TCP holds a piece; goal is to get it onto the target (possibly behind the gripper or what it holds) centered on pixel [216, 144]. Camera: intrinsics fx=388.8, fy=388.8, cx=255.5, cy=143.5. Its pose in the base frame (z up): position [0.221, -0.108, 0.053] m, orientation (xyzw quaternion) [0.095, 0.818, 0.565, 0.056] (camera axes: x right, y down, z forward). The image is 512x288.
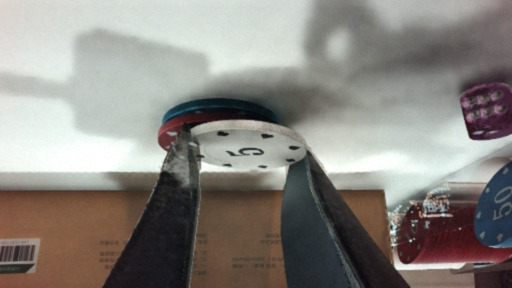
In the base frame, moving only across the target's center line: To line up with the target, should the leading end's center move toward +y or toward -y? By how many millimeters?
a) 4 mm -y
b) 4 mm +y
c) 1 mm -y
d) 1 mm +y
b
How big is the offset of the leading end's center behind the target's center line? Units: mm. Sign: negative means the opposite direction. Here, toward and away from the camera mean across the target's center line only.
-7
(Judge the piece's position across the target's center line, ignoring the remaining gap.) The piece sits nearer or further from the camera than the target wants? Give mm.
Nearer, 7 mm.
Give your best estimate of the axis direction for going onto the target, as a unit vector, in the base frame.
[0.00, 0.00, -1.00]
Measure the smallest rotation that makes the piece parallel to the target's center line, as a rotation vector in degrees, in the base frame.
[0, -3, 0]
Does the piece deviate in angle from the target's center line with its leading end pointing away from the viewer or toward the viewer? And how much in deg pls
1° toward
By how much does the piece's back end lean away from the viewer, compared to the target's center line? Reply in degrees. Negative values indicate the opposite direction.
1
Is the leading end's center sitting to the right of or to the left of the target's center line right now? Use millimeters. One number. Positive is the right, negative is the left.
9
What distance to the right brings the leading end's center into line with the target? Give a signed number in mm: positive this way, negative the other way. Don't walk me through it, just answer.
-9
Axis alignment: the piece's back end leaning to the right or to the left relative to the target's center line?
Left
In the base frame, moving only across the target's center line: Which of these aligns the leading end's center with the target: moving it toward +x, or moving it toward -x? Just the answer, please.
+x
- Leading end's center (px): [245, 143]
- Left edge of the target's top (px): [157, 144]
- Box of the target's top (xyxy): [157, 121, 274, 163]
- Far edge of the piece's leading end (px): [243, 161]
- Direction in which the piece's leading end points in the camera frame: [0.04, -0.94, 0.34]
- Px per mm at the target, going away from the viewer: 1.1
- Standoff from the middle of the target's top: 2 mm
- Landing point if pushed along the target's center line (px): [245, 137]
